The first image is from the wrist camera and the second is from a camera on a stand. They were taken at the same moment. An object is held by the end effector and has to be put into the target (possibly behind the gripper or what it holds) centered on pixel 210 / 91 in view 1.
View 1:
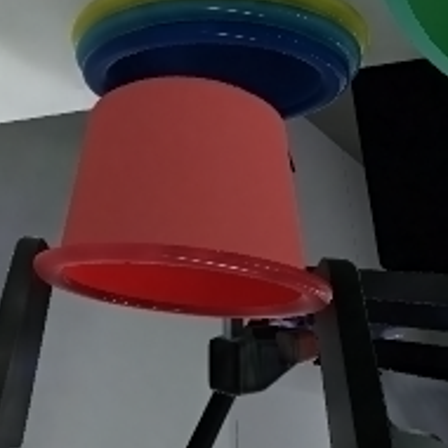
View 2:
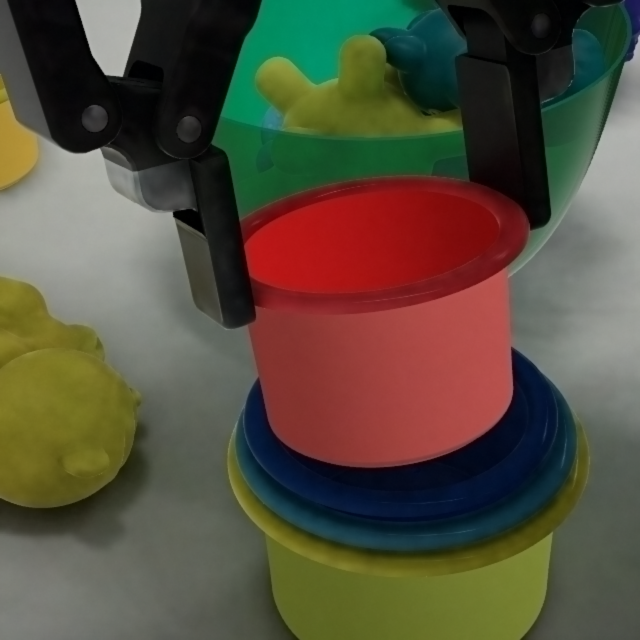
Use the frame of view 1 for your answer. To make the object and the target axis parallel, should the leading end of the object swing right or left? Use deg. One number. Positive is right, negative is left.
-1
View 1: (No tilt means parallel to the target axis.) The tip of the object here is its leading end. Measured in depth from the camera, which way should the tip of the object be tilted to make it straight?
Toward the camera
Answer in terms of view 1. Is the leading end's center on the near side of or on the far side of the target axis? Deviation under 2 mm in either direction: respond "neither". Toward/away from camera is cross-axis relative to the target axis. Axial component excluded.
Far side
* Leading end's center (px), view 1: (185, 121)
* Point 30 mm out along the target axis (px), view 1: (210, 205)
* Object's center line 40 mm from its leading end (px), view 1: (178, 276)
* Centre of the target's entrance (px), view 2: (399, 402)
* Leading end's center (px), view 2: (390, 408)
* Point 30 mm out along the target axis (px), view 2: (398, 297)
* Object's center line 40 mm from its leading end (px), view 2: (369, 248)
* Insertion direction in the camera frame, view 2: [0.04, 0.82, 0.57]
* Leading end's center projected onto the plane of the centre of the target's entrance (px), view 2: (391, 431)
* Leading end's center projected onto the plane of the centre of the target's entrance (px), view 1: (186, 99)
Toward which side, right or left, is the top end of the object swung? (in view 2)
left
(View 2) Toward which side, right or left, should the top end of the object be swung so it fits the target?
right
